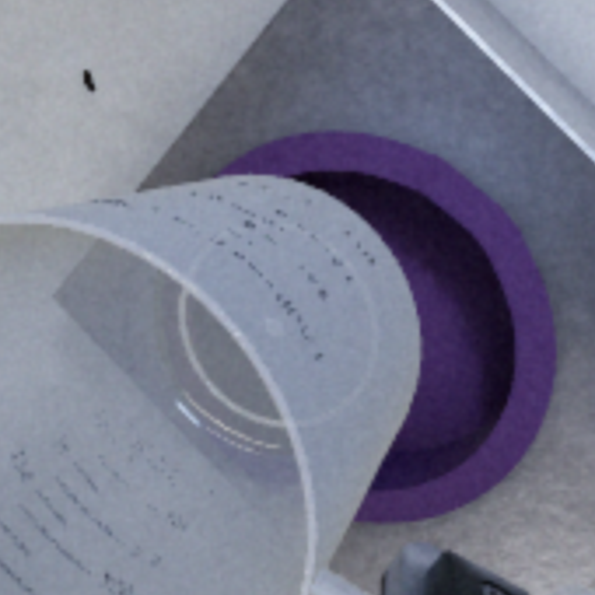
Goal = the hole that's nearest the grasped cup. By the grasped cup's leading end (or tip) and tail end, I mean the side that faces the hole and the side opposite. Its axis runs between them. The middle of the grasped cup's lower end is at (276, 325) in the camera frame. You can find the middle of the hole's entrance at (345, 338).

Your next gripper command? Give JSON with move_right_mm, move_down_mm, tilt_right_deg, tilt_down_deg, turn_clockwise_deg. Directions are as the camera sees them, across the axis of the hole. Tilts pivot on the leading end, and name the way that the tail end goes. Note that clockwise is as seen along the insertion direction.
{"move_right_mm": 13.8, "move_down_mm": 2.8, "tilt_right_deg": -1, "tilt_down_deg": 3, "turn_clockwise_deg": 0}
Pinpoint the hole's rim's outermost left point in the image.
(191, 313)
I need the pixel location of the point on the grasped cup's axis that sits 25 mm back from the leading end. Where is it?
(227, 361)
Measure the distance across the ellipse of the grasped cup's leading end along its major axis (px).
287
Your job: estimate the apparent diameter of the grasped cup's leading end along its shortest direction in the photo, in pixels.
252
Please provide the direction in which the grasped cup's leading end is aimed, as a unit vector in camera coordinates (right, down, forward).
[0.39, -0.27, 0.88]
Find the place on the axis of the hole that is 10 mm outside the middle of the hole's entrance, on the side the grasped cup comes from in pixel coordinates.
(328, 355)
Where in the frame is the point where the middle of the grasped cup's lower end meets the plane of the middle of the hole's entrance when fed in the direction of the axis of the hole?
(286, 317)
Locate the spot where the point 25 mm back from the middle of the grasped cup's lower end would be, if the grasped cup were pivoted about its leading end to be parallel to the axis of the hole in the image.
(226, 368)
